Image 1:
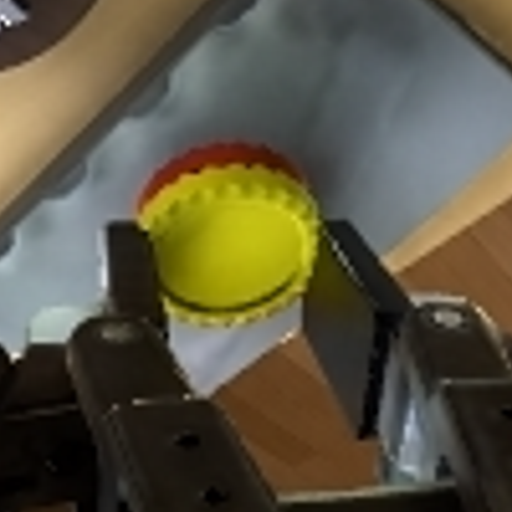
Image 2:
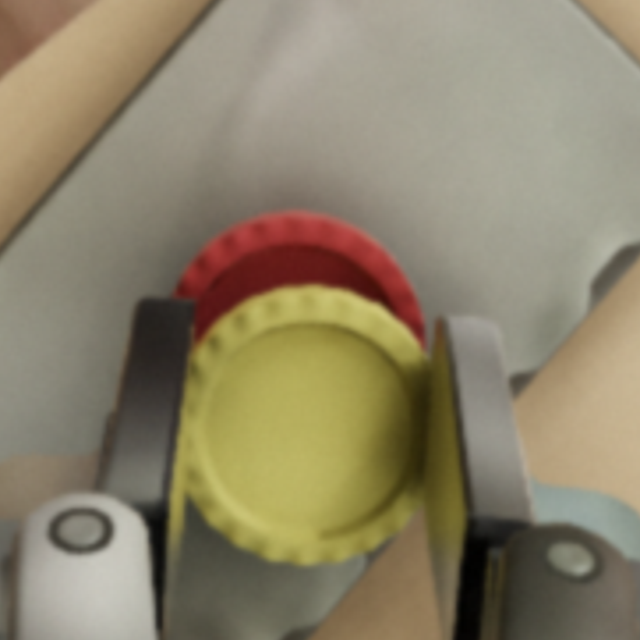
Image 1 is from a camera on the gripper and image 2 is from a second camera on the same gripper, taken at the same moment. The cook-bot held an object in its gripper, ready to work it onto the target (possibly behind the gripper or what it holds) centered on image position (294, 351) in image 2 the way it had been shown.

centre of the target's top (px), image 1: [233, 266]
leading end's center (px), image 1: [226, 236]
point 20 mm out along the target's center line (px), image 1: [249, 353]
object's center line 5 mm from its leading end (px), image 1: [230, 256]
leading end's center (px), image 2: [307, 416]
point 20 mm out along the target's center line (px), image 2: [299, 401]
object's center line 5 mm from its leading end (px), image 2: [309, 429]
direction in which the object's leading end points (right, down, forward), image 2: [-0.02, -0.07, 1.00]
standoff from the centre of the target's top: 0.3 mm
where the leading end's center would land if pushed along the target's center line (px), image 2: [307, 415]
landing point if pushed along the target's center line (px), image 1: [225, 235]

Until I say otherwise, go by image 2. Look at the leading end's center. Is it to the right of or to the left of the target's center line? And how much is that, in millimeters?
right, 0.8 mm

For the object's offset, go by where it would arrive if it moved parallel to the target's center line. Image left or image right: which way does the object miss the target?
Image right

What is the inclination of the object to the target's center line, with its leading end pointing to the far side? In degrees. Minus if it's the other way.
0

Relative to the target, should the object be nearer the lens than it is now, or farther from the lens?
Nearer

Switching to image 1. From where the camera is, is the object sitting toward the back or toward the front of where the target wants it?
front

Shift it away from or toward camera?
Away
